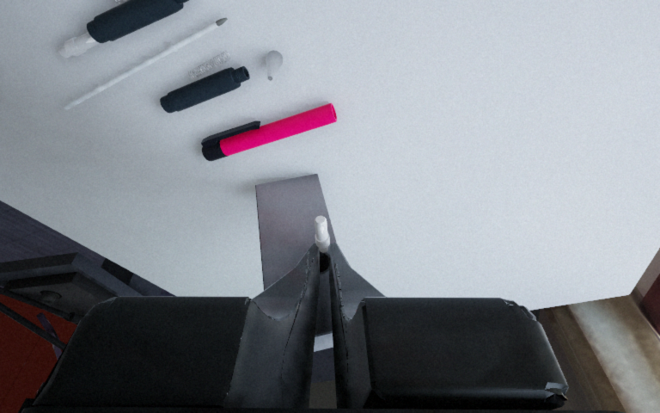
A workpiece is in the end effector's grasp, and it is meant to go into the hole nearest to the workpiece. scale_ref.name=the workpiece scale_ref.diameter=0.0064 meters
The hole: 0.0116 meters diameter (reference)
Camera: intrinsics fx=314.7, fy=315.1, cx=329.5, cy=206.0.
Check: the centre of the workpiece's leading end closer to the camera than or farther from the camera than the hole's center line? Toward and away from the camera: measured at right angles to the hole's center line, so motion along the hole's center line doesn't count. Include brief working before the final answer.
Leading end at (323, 248), hole at (318, 262)
Gap along the axis ≈ 15.7 mm
Pushed straight in, it lands at (325, 266)
Its miss has a component of 4.7 px closer to the camera
Scale that way ≈ 1.72 px/mm
Offset = 4.7 / 1.72 = 2.7 mm
Final answer: Closer
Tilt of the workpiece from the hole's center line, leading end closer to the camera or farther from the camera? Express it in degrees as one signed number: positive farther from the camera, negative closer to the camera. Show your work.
If it were straight, the workpiece would be seen about 34° from end-on
It's seen about 33° from end-on
Its tail end leans 34 - 33 = 1° closer to the camera, so its leading end points farther from the camera
Final answer: 1
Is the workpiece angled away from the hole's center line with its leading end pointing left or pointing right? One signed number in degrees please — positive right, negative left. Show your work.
Leading end at (323, 248)
20 mm back along its center line: (320, 222)
If it were straight, that would be at (320, 222)
The difference has a component of 0.2 px right
At about 2.4 px/mm, that's 0.2 / 2.4 = 0.1 mm
Its tail end leans asin(0.1 / 20) = 0° that way
Final answer: 0
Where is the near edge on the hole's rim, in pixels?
(320, 272)
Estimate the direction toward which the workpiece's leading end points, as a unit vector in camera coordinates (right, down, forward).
[0.05, 0.65, 0.76]
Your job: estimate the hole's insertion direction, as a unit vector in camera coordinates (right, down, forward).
[0.05, 0.66, 0.75]
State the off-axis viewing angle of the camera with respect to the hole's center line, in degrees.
31
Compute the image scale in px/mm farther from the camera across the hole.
1.7
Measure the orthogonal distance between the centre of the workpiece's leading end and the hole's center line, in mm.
4.2
